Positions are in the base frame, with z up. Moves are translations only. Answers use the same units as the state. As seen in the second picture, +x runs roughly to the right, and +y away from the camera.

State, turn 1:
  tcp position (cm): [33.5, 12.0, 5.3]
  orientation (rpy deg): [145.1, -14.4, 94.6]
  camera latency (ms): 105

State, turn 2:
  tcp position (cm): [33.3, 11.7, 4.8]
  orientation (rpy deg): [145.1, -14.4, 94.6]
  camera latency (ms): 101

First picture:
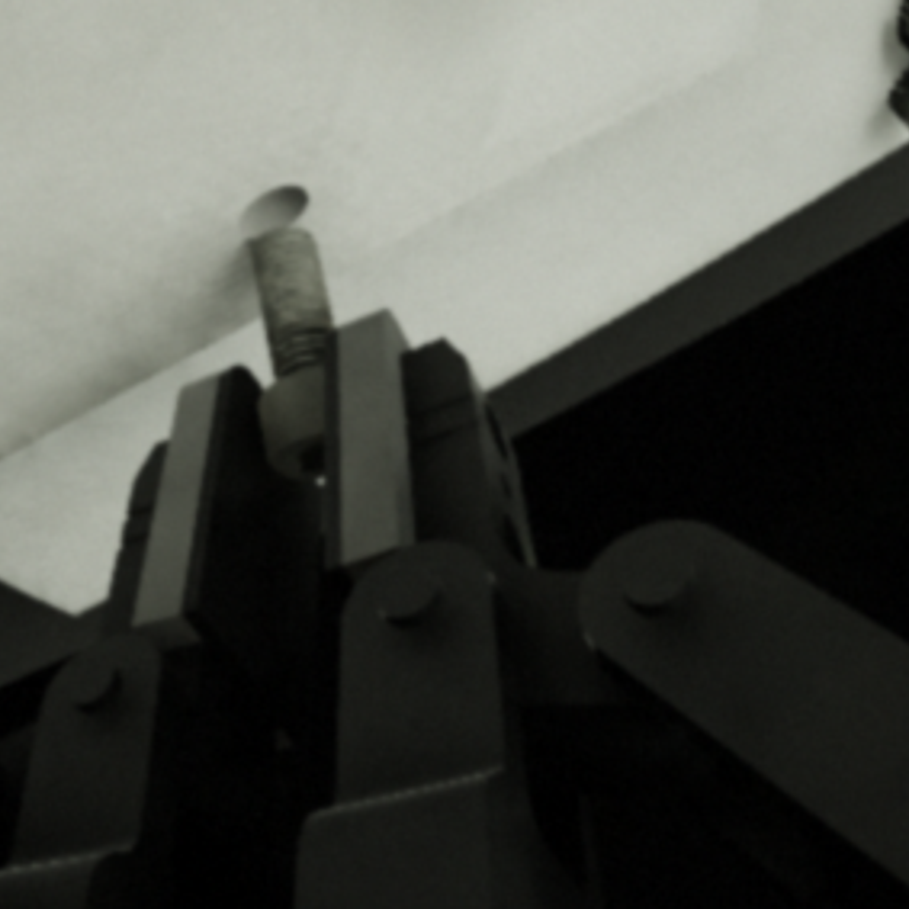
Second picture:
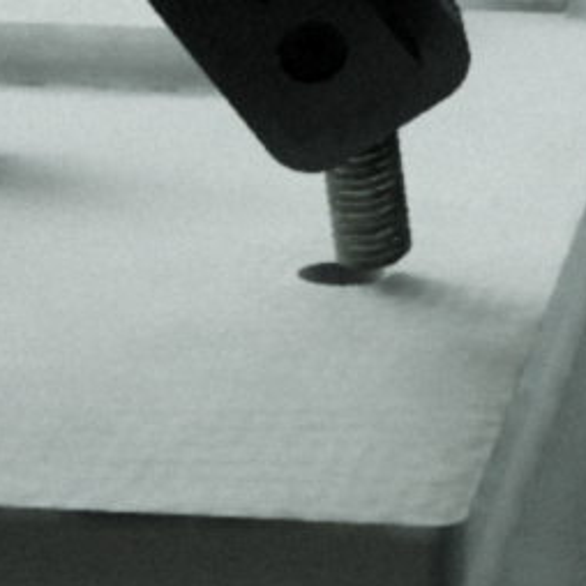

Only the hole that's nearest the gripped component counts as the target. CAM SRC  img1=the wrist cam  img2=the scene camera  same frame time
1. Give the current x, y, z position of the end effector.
[33.3, 11.7, 4.8]
